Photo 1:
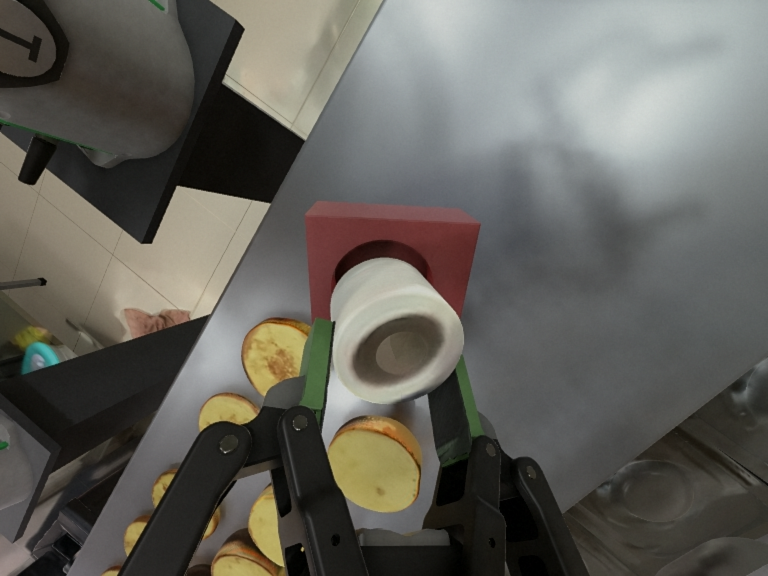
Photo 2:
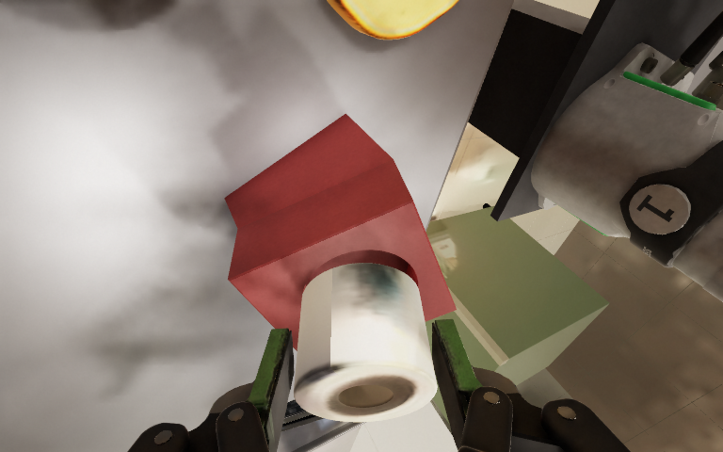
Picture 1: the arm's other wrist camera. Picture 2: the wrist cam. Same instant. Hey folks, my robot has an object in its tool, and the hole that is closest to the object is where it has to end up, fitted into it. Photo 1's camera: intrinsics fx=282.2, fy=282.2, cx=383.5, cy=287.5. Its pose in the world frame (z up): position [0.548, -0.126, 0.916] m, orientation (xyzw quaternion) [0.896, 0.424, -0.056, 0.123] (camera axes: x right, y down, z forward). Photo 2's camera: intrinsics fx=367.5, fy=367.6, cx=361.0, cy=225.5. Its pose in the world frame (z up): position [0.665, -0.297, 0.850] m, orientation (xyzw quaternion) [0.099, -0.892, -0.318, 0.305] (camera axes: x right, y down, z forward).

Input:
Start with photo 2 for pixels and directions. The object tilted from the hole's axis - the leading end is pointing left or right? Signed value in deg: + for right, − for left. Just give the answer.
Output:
7

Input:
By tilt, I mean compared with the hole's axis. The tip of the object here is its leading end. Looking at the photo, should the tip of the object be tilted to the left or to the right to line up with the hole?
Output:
To the left.

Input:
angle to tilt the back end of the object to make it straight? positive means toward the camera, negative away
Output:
+6°

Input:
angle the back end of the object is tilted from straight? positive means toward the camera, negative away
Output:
-6°

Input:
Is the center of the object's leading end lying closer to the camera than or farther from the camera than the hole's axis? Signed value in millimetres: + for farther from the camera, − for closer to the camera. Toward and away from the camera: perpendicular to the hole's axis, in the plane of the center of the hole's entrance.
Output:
-6

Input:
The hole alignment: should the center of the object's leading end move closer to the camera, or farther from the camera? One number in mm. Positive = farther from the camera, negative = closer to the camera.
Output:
6
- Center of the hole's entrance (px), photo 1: (382, 289)
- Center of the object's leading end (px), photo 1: (381, 305)
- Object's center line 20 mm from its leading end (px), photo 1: (388, 322)
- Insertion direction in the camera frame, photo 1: [-0.05, -0.45, 0.89]
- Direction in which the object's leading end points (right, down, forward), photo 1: [-0.19, -0.39, 0.90]
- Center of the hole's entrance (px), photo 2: (361, 294)
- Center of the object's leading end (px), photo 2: (361, 299)
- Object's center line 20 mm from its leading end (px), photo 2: (362, 336)
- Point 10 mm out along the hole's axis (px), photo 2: (364, 309)
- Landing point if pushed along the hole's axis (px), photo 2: (358, 287)
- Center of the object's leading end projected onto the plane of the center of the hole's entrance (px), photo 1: (380, 298)
